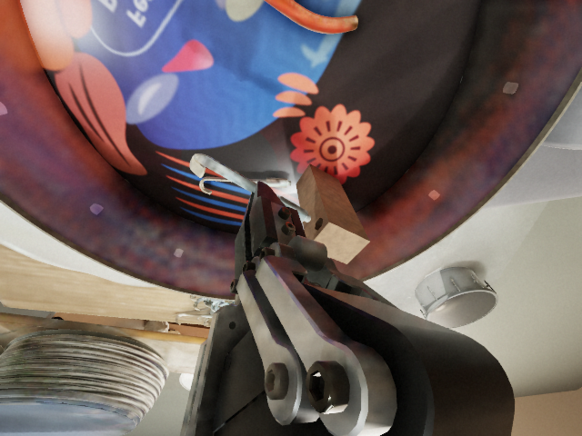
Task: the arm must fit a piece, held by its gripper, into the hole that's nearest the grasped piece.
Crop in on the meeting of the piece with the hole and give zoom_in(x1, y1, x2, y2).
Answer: zoom_in(280, 170, 380, 270)
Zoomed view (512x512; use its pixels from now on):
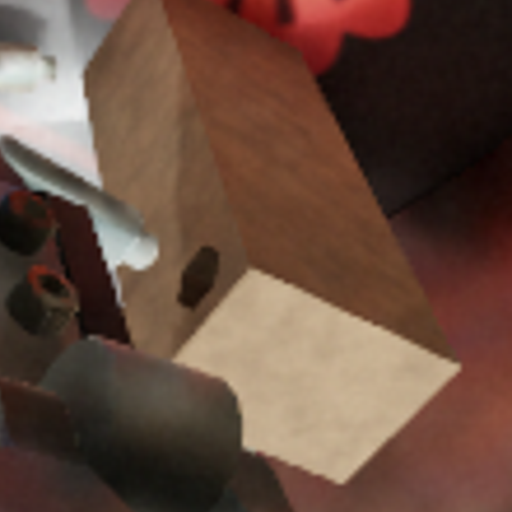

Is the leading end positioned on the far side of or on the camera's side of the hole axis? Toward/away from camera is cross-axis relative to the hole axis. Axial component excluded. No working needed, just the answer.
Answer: Camera's side

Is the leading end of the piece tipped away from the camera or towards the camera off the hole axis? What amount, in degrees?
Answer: Towards, 8 degrees

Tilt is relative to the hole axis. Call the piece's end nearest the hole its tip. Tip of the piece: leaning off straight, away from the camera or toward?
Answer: Toward

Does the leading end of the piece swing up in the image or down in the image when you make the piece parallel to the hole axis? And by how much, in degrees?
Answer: Up, 4 degrees

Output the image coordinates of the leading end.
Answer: [152, 255]

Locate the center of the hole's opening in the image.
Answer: [198, 277]

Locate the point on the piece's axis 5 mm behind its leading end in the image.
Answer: [117, 236]

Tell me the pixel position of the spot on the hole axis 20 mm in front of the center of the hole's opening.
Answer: [67, 217]

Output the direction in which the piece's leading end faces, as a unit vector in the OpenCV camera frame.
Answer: [0.85, 0.47, 0.22]

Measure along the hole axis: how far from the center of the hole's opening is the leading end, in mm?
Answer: 10 mm

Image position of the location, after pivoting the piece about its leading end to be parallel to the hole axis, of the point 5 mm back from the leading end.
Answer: [118, 239]

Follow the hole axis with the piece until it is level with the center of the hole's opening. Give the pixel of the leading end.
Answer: [219, 286]

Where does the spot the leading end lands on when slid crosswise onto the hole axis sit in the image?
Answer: [133, 247]
